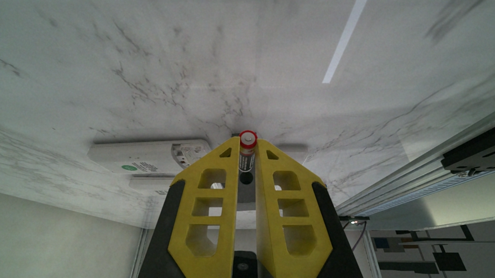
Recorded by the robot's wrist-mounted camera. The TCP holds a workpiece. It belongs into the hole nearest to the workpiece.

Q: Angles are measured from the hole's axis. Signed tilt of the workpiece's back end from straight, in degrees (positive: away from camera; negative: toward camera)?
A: -5°

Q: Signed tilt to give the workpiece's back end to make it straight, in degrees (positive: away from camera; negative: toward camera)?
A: +5°

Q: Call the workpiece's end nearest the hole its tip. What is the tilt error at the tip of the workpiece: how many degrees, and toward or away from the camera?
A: 5° away from the camera

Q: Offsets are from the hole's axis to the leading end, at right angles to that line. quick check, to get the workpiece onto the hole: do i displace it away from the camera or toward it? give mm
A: away from the camera, 3 mm

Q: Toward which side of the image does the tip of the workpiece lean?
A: Left

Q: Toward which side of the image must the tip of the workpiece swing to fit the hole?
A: Right

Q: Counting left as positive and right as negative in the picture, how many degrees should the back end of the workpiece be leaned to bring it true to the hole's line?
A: 3°
